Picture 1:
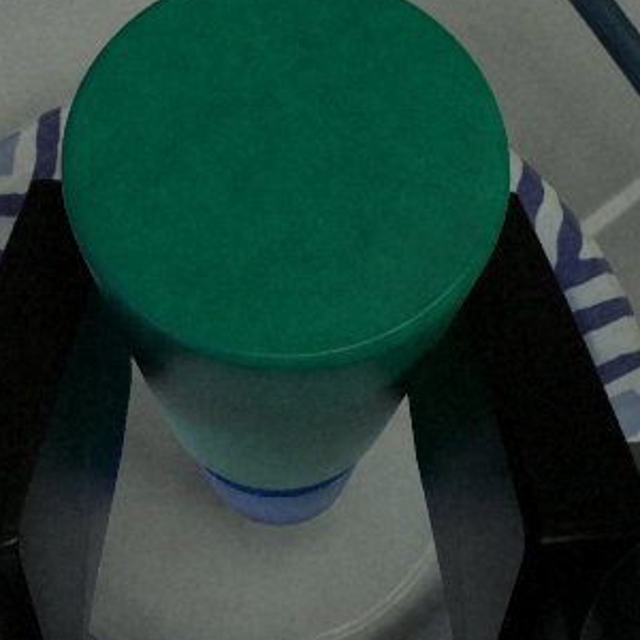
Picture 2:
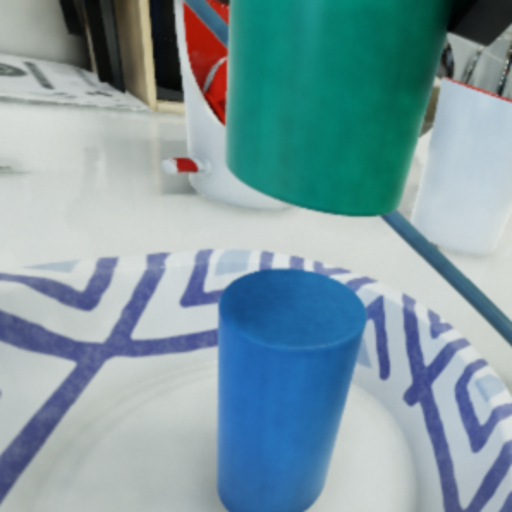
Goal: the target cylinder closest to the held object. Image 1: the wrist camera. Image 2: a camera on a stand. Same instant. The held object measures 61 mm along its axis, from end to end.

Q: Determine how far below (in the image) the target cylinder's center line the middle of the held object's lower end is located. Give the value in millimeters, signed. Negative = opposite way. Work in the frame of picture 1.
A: +2.6

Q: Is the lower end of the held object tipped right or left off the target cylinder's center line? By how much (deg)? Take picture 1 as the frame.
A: Left, 1°
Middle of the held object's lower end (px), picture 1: (276, 374)
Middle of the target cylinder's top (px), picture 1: (276, 398)
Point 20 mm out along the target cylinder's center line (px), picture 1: (275, 365)
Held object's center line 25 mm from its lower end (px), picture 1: (279, 314)
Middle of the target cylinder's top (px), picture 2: (298, 301)
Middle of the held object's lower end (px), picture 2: (318, 183)
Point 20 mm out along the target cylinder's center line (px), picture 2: (311, 210)
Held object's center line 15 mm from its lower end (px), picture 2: (334, 85)
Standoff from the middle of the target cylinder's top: 26.0 mm
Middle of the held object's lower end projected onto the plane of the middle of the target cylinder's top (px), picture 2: (300, 308)
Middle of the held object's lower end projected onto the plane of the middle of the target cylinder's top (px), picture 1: (277, 415)
